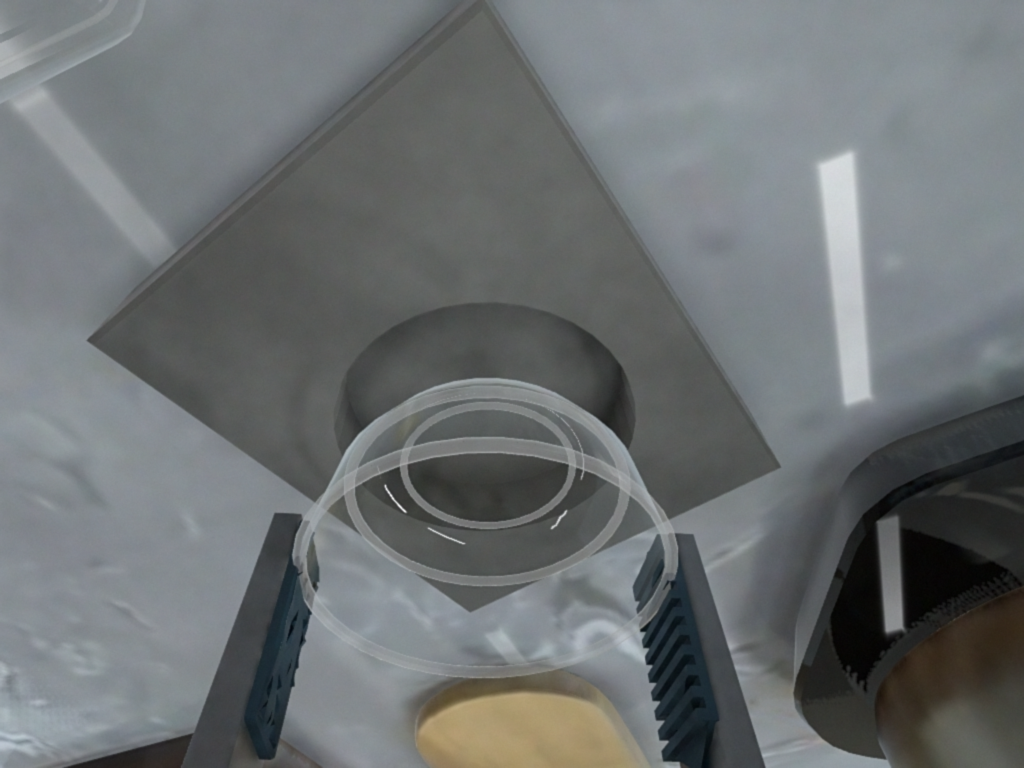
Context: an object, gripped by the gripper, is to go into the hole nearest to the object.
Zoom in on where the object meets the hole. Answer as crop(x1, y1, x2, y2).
crop(150, 238, 680, 768)
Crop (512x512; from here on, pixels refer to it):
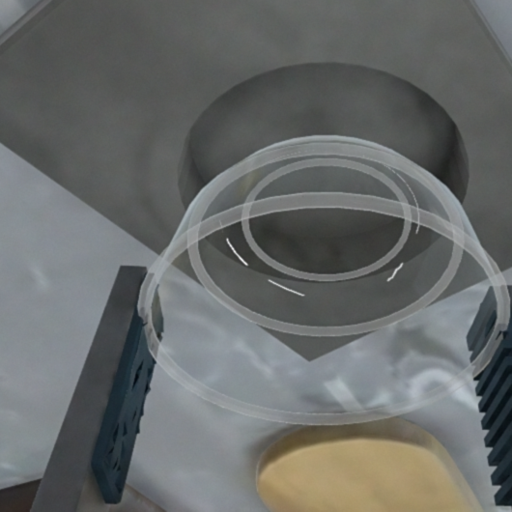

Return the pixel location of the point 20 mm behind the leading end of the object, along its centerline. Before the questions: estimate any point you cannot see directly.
(326, 278)

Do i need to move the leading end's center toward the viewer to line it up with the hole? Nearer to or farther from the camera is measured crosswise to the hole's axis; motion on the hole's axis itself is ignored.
yes

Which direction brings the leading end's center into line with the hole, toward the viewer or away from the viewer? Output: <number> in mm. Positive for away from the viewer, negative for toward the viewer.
-9

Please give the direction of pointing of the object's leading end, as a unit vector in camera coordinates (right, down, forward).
[-0.02, -0.61, 0.79]

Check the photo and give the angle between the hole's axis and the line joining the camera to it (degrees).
42°

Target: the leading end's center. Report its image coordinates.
(326, 220)

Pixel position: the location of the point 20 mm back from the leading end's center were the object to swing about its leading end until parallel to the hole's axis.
(328, 277)

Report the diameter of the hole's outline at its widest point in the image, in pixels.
291 px

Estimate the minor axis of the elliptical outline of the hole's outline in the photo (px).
220 px

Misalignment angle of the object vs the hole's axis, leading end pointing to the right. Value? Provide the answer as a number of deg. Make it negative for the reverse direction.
1

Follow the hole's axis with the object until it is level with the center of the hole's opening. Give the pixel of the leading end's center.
(326, 214)
